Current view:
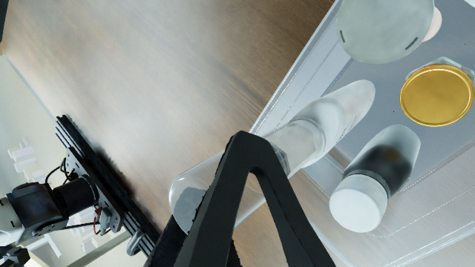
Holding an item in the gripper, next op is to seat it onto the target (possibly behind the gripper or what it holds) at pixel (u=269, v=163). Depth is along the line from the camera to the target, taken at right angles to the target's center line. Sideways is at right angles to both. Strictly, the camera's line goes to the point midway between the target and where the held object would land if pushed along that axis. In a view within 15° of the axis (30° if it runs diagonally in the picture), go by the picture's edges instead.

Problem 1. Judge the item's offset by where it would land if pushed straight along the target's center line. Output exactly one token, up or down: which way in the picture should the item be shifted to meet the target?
down

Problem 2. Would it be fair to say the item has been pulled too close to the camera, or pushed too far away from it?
pulled

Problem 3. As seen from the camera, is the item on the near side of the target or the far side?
near

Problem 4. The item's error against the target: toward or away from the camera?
Toward
